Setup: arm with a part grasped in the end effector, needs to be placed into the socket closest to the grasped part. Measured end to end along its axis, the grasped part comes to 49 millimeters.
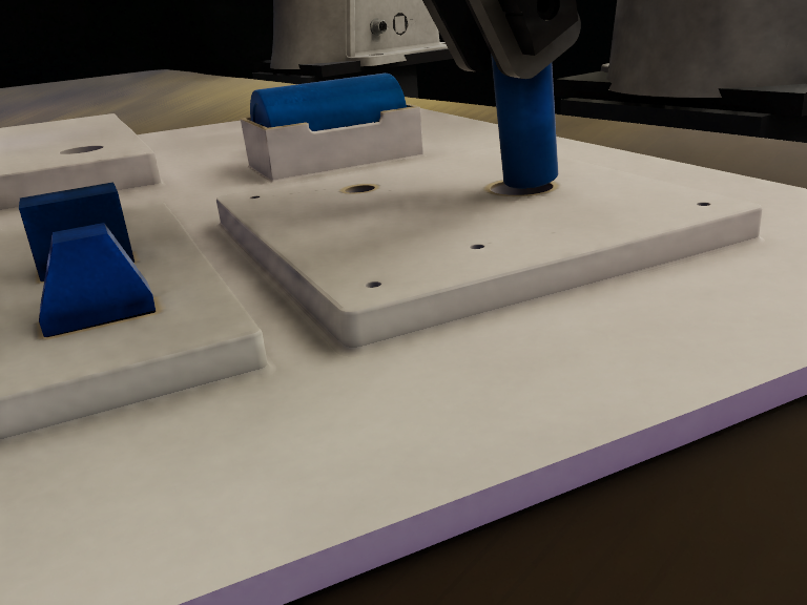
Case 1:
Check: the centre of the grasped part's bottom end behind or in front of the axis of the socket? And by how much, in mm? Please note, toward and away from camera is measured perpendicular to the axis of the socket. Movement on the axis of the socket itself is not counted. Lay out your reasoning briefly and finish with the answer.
Bottom at [531, 179], socket at [521, 186]
Gap along the axis ≈ 2.8 mm
Pushed straight in, it lands at [531, 189]
Its miss has a component of 3.0 px toward the viewer
Scale that way ≈ 0.88 px/mm
Offset = 3.0 / 0.88 = 3.4 mm
Answer: in front, 3.4 mm

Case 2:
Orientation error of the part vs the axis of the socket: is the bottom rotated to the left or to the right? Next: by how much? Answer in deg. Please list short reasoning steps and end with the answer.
Bottom at [531, 179]
20 mm back along its center line: [525, 109]
If it were straight, that would be at [530, 107]
The difference has a component of 5.3 px to the left
At about 3.74 px/mm, that's 5.3 / 3.74 = 1.4 mm
Its top leans asin(1.4 / 20) = 4° that way, so its bottom points to the right
Answer: right, 4 degrees

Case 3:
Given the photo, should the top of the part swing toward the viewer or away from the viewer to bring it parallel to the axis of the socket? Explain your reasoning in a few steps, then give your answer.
If it were straight, the part would be seen about 76° from end-on
It's seen about 71° from end-on
Its top leans 76 - 71 = 5° toward the viewer, so its bottom points away from the viewer
Answer: away

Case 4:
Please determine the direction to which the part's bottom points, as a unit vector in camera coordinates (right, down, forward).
[0.16, 0.87, 0.46]

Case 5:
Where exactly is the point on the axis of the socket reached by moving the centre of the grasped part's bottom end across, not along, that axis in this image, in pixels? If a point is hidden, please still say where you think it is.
[521, 177]

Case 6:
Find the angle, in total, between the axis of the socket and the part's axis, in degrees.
7 degrees

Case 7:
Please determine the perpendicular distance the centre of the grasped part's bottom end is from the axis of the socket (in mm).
4.4 mm
